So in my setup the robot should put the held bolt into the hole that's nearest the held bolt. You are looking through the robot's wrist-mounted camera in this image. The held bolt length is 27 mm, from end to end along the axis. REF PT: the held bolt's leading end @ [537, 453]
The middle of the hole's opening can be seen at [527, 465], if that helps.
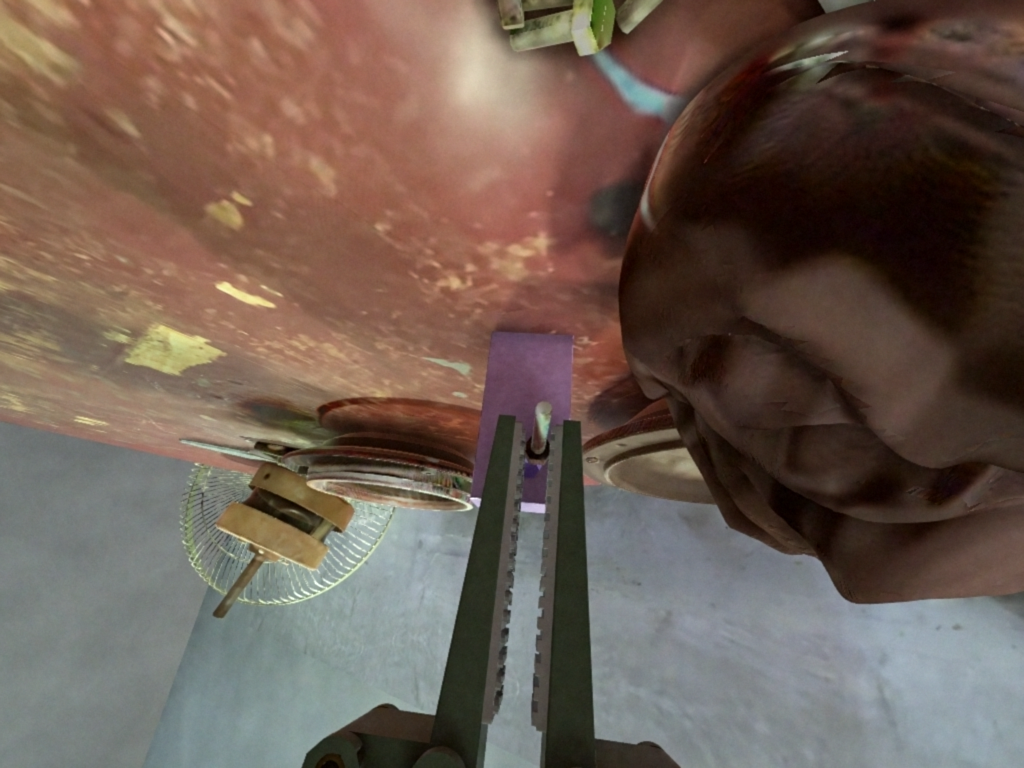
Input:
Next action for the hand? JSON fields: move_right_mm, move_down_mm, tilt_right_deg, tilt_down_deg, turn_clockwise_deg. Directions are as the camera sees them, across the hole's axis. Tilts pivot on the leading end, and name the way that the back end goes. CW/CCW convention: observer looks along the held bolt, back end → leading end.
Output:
{"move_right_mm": -3.6, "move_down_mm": -2.2, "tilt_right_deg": -3, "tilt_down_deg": 10, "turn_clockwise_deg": 0}
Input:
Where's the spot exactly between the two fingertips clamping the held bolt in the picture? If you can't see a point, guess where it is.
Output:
[538, 443]
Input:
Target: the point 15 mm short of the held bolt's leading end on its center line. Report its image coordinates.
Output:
[539, 429]
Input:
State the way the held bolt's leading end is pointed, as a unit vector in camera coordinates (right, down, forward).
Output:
[0.01, 0.57, 0.82]
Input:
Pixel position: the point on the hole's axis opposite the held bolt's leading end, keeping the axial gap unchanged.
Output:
[525, 446]
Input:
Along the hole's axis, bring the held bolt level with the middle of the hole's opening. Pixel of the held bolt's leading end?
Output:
[537, 471]
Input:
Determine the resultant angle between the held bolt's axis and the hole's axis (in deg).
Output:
10.8
